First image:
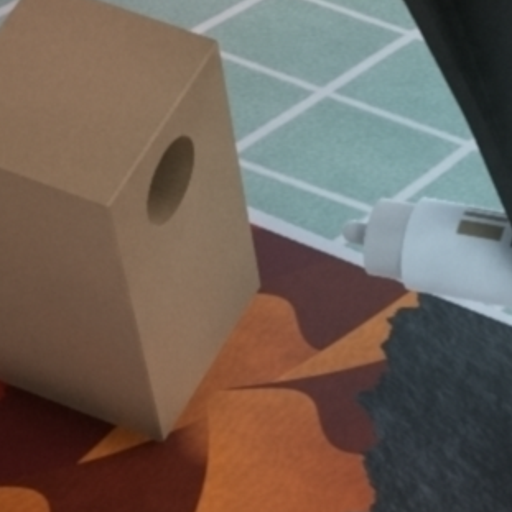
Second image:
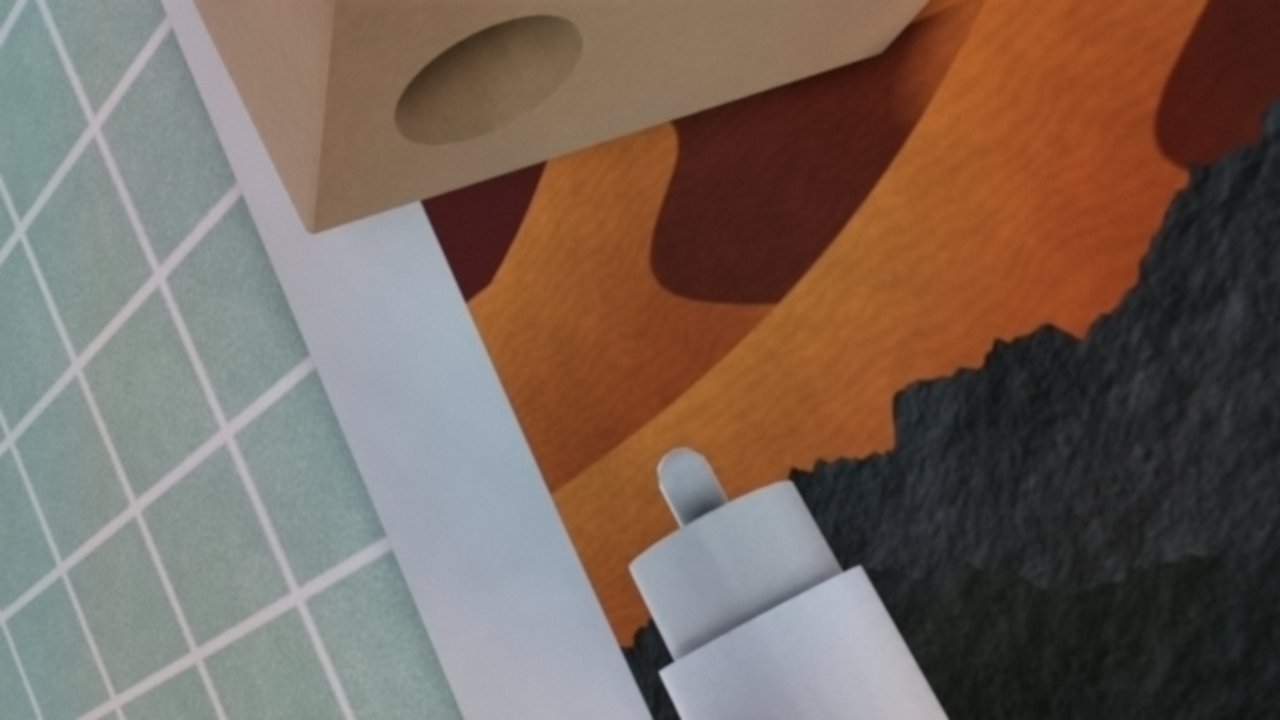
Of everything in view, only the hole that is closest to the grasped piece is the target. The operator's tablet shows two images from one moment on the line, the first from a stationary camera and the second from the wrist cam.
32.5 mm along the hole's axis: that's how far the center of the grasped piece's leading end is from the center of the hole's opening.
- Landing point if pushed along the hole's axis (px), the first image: x=172, y=169
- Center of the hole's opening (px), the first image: x=170, y=180
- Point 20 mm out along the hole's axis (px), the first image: x=274, y=218
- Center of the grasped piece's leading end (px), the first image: x=342, y=230
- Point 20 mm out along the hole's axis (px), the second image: x=607, y=301
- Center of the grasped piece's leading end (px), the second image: x=671, y=451
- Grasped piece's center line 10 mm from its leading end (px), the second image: x=737, y=576
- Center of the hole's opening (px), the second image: x=490, y=84
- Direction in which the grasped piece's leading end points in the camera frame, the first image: [-0.95, -0.17, 0.28]
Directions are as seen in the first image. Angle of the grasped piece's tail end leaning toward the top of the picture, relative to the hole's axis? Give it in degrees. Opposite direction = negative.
+9
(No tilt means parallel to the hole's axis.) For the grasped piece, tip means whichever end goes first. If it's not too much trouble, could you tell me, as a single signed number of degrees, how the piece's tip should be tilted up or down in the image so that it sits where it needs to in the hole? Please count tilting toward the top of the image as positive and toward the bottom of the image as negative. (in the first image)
+9°
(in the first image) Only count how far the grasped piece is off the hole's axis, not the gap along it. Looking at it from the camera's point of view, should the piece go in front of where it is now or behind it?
behind
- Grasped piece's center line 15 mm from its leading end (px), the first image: x=427, y=245
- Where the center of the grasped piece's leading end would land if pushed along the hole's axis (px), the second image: x=473, y=81
